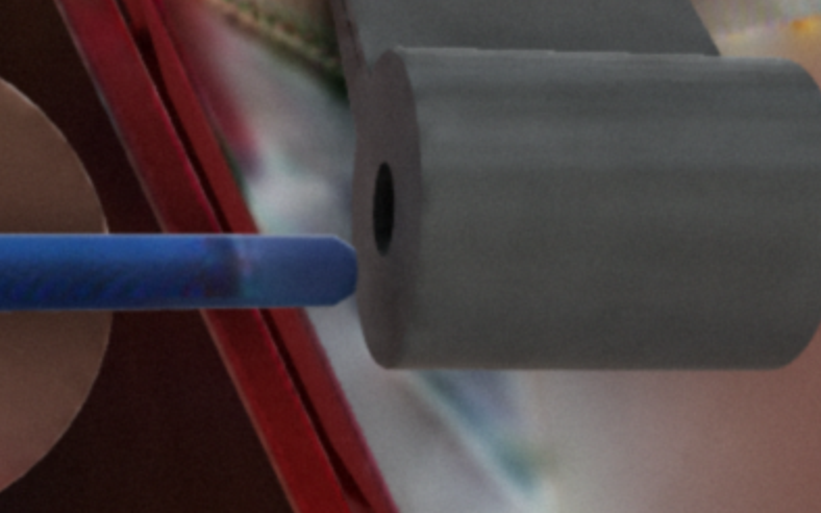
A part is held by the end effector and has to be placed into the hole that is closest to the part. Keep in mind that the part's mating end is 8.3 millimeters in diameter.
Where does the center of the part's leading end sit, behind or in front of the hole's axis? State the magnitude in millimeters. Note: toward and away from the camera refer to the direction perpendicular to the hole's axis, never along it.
5.6 mm in front
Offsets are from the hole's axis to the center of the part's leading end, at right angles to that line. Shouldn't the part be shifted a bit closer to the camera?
No
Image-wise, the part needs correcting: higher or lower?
Higher
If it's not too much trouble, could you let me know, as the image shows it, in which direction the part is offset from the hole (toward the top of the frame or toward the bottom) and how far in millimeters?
Toward the bottom of the frame, 7.0 mm
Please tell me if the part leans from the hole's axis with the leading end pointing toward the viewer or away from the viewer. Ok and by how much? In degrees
5° toward
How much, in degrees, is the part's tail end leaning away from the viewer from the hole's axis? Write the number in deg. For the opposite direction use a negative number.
+5
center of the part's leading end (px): (354, 270)
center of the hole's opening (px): (383, 209)
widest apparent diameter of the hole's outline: 95 px
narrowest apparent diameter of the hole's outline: 21 px
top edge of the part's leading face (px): (354, 239)
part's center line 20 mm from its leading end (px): (174, 271)
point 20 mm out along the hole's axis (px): (209, 206)
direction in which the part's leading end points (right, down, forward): [1.00, -0.01, 0.04]
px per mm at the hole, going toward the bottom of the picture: 8.8
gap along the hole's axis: 4.4 mm
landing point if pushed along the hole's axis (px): (393, 271)
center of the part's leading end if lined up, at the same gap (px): (345, 208)
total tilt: 5°
